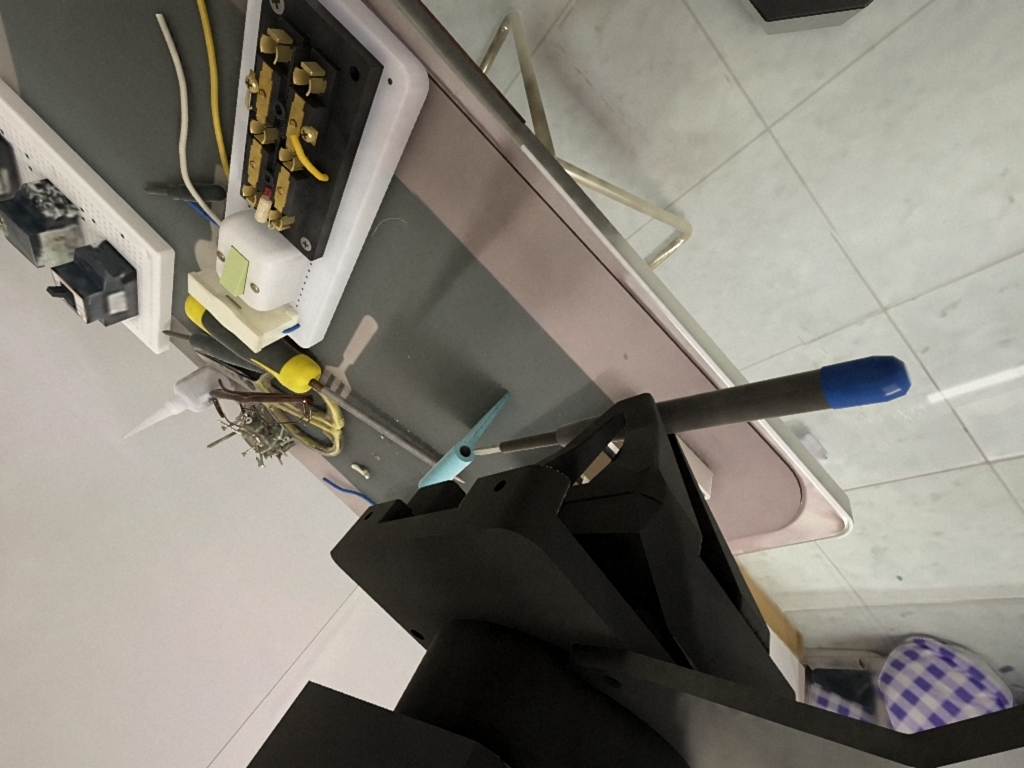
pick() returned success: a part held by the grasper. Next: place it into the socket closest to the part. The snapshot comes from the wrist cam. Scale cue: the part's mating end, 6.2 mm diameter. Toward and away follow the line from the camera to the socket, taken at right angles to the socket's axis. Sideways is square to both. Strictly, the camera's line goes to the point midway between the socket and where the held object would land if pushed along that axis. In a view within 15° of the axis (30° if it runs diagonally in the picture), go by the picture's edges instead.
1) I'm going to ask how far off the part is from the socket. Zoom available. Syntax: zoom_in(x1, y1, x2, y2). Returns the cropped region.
zoom_in(430, 390, 530, 490)
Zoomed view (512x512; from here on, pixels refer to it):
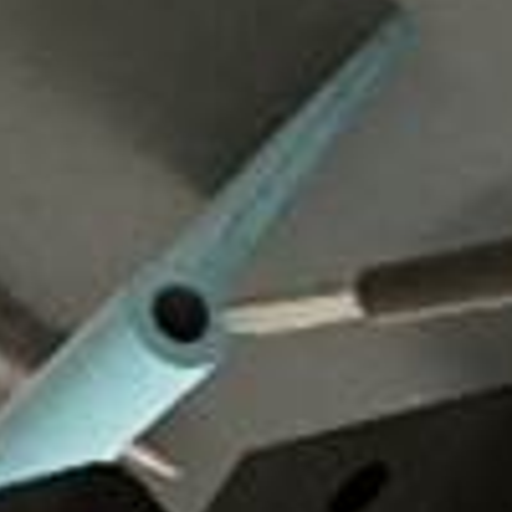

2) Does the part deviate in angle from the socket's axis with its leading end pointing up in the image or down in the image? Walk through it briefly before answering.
Leading end at (222, 320)
30 mm back along its center line: (384, 291)
If it were straight, that would be at (352, 202)
The difference has a component of 86.3 px down in the image
At about 9.74 px/mm, that's 86.3 / 9.74 = 8.9 mm
Its rear end leans asin(8.9 / 30) = 17° that way, so its leading end points up in the image
Final answer: Up

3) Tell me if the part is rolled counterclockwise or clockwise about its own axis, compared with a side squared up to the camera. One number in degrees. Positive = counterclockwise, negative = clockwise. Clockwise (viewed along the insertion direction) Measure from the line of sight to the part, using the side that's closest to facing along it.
+36

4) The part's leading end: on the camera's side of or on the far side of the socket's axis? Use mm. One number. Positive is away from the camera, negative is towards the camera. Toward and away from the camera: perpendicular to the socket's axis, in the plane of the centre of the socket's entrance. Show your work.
Leading end at (222, 320), socket at (180, 314)
Gap along the axis ≈ 3.4 mm
Pushed straight in, it lands at (209, 332)
Its miss has a component of 9.0 px away from the camera
Scale that way ≈ 7.24 px/mm
Offset = 9.0 / 7.24 = 1.2 mm
Final answer: +1.2
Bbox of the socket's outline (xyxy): [152, 286, 208, 343]
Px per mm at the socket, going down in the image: 8.8
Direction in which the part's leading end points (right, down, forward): [-0.62, 0.22, 0.75]
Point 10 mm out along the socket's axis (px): (220, 277)
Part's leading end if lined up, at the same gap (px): (193, 302)
